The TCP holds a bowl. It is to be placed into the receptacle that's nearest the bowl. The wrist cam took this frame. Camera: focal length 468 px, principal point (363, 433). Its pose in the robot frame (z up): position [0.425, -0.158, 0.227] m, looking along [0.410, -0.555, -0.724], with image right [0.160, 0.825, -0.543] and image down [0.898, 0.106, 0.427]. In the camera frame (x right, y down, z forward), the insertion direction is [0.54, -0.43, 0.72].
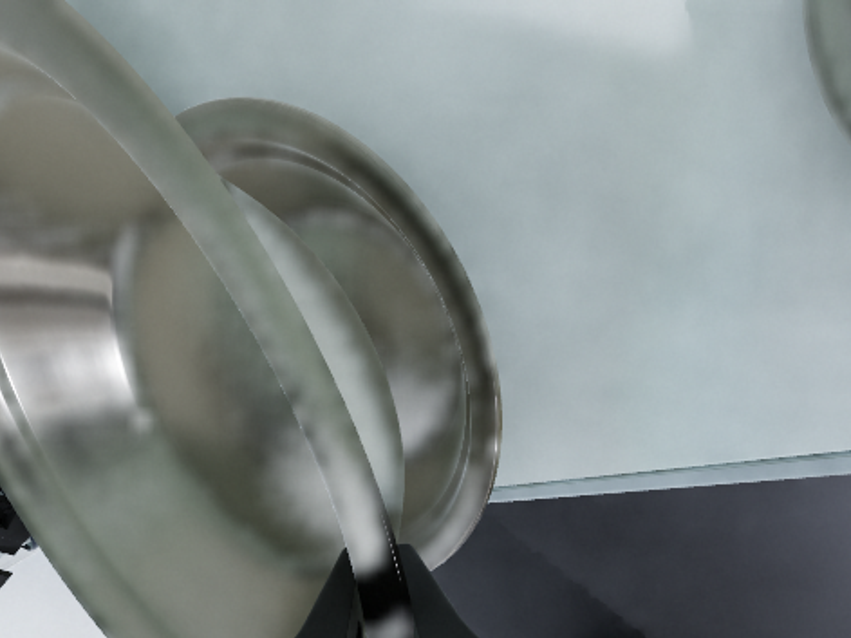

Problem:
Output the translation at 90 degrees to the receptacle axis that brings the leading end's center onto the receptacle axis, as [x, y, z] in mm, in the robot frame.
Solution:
[9.7, -29.4, 0.0]

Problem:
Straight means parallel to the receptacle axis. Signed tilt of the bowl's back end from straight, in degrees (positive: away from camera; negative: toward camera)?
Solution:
+3°

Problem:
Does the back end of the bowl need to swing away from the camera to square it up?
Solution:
No

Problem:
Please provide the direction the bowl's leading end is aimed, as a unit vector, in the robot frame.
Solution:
[0.01, 0.06, -1.00]

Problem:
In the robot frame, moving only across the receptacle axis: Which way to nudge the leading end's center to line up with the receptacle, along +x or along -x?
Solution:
+x

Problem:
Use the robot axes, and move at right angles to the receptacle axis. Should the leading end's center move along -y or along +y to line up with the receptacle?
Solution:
-y

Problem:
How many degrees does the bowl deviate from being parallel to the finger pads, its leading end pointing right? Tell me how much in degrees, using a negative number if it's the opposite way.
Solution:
37

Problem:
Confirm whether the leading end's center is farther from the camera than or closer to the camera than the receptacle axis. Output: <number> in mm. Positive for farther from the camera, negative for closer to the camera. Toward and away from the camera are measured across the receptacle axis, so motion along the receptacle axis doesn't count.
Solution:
-31

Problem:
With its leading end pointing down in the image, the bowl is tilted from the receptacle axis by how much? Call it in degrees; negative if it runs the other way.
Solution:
2

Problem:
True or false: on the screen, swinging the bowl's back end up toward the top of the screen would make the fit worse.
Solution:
True
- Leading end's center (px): (243, 407)
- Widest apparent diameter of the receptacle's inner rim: 484 px
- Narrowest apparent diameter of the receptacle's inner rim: 315 px
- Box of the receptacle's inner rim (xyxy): [116, 124, 476, 576]
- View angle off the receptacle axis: 51 degrees
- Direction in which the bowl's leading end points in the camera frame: [0.59, -0.41, 0.69]
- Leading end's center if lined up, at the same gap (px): (206, 421)
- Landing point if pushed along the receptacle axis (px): (299, 377)
